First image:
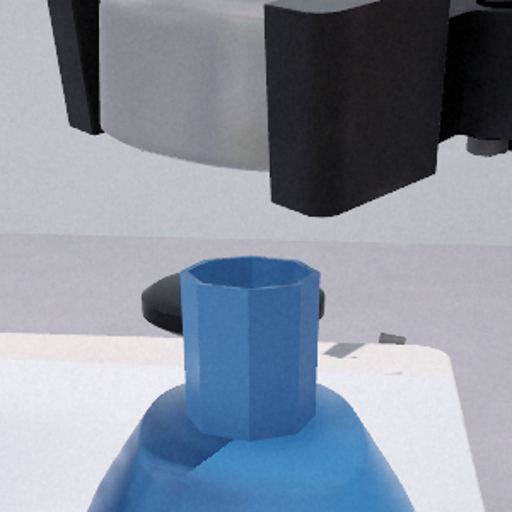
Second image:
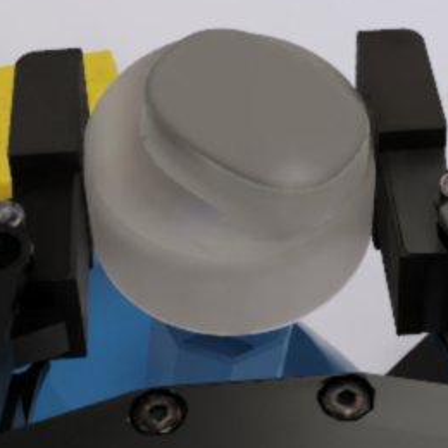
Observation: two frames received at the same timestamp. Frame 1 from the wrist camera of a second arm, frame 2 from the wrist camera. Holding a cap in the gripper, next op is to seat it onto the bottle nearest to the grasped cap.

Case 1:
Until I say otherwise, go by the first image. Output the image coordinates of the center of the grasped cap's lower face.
(242, 139)

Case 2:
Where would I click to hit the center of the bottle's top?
(249, 271)

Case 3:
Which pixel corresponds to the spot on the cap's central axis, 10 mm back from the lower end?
(249, 45)

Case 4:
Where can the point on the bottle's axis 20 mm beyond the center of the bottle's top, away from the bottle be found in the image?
(248, 102)

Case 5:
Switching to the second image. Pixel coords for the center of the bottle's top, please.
(226, 299)

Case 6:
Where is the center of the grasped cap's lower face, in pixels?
(231, 211)

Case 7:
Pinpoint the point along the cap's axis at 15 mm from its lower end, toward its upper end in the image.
(228, 133)

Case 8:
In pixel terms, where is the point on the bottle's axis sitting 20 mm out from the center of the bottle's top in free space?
(241, 202)

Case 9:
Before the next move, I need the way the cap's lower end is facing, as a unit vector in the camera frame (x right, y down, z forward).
[0.02, 0.72, 0.69]

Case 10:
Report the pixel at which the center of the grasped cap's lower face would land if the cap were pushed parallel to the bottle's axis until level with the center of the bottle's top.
(220, 288)

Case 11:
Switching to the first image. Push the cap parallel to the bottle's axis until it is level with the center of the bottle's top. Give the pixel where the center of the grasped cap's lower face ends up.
(243, 274)

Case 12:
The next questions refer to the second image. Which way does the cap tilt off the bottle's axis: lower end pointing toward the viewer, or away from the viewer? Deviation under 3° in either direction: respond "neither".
neither

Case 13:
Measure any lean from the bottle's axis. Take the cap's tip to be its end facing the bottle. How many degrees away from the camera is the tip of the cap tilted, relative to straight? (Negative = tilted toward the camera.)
2°

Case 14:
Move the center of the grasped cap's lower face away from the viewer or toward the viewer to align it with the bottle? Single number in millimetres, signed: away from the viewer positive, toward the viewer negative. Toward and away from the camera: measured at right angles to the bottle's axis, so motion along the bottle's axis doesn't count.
-1.5

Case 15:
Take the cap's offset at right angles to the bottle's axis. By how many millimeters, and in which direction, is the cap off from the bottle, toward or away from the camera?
1.5 mm away from the camera

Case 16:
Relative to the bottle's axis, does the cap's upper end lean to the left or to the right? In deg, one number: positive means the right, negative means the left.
-6

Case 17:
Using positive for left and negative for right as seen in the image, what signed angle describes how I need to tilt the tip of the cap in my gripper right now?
6°

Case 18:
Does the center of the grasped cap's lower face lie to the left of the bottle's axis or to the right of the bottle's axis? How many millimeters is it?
0.9 mm left

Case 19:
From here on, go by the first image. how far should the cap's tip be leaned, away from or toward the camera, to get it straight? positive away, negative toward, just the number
-4°

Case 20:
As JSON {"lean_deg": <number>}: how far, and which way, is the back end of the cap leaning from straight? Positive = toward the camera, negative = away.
{"lean_deg": 4}
